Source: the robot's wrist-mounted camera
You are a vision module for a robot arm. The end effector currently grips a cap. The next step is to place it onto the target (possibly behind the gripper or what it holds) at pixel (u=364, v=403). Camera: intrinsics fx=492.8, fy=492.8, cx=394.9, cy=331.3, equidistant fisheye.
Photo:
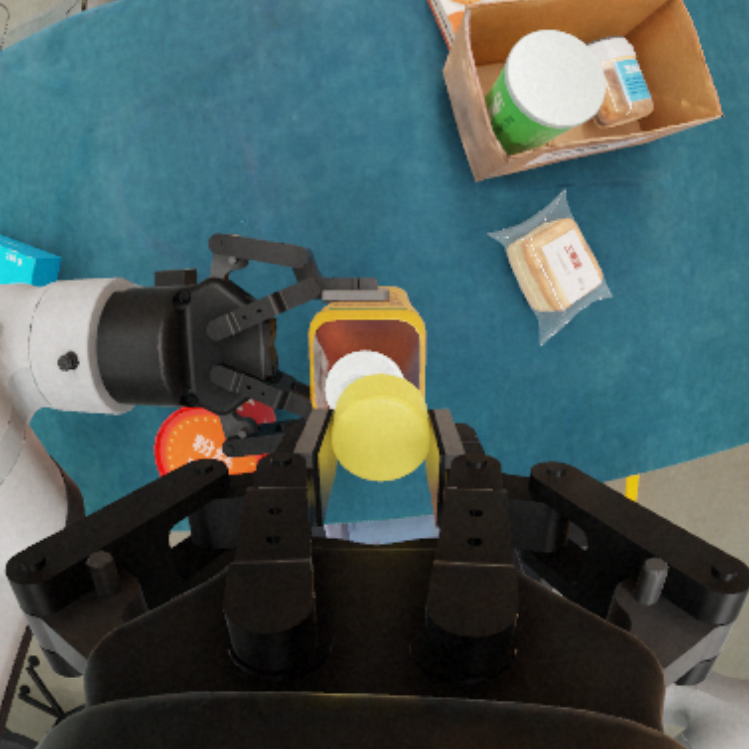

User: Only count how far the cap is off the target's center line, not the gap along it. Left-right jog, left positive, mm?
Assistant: 6.1 mm

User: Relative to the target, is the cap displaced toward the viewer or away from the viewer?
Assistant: Toward the viewer

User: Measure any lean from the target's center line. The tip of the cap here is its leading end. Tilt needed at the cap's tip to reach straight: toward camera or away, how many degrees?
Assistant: Away, 9°

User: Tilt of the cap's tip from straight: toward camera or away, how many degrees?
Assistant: Toward, 9°
